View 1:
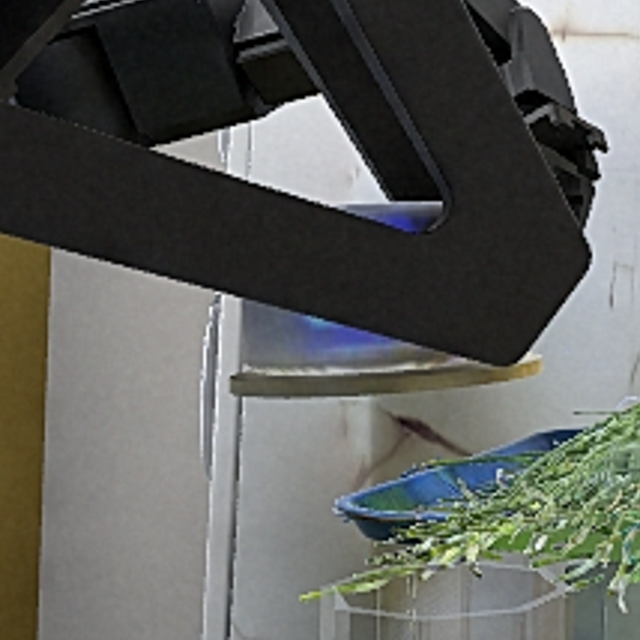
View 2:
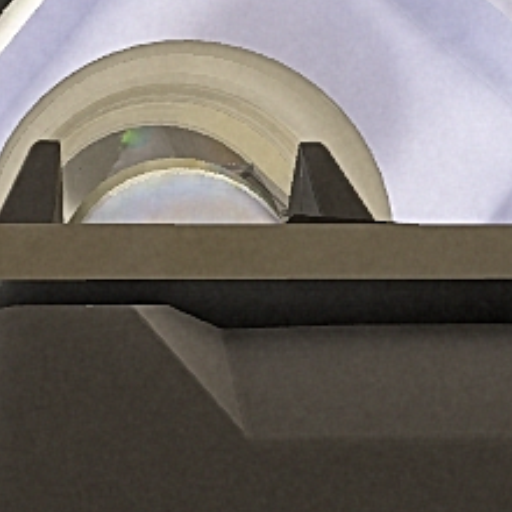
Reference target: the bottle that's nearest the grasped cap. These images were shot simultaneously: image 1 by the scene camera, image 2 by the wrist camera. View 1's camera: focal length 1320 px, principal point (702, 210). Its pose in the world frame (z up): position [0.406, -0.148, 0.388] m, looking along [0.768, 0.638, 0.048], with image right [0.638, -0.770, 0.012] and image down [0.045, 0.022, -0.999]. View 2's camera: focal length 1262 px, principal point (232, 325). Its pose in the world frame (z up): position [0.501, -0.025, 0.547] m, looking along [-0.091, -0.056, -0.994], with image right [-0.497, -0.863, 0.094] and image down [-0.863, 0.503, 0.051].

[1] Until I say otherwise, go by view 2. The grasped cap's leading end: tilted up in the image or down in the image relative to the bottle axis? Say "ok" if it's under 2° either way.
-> up

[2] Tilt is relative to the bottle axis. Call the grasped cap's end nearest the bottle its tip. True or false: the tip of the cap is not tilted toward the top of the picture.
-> False

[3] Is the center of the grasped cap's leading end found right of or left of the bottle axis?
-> left

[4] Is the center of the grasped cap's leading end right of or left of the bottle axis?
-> left

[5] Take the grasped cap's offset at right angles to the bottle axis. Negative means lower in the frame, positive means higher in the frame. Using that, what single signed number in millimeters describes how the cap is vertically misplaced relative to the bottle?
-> -5.1 mm

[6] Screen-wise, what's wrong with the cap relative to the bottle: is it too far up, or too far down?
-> It's too far down on the screen.
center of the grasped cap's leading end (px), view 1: (390, 379)
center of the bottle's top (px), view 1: (447, 587)
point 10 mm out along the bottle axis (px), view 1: (449, 488)
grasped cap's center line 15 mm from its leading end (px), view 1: (384, 239)
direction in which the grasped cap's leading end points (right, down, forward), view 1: [0.05, 1.00, -0.03]
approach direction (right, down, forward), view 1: [-0.01, 1.00, -0.05]
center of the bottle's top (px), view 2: (224, 243)
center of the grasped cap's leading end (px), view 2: (176, 279)
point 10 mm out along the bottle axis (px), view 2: (230, 242)
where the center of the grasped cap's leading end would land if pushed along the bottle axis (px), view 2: (169, 277)
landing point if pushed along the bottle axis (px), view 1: (385, 573)
